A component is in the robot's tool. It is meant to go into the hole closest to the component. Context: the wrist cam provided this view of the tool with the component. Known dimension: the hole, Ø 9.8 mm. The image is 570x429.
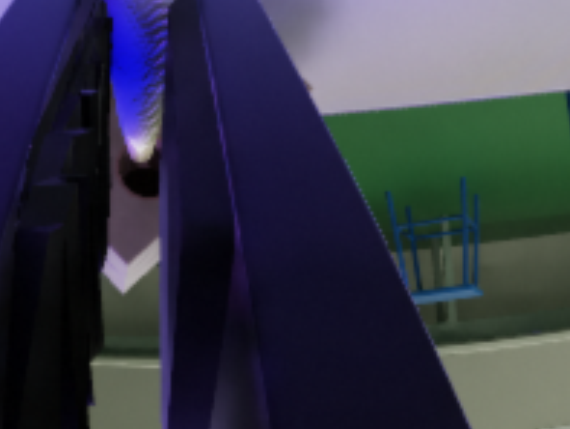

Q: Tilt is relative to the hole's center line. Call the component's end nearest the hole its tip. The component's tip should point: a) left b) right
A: a

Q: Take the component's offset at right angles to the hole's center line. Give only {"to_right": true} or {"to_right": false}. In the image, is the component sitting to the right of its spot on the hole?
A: {"to_right": false}

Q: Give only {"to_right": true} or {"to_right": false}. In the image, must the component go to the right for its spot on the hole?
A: {"to_right": true}

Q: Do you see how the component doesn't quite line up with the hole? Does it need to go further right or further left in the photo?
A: It needs to go further right.

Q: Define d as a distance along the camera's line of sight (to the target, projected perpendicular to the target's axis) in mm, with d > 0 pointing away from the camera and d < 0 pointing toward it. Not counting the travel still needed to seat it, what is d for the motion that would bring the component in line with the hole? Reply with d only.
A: 1

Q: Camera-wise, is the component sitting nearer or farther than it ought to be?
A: nearer

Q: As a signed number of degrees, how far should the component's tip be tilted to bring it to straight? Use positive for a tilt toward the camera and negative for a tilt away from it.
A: -11.4°
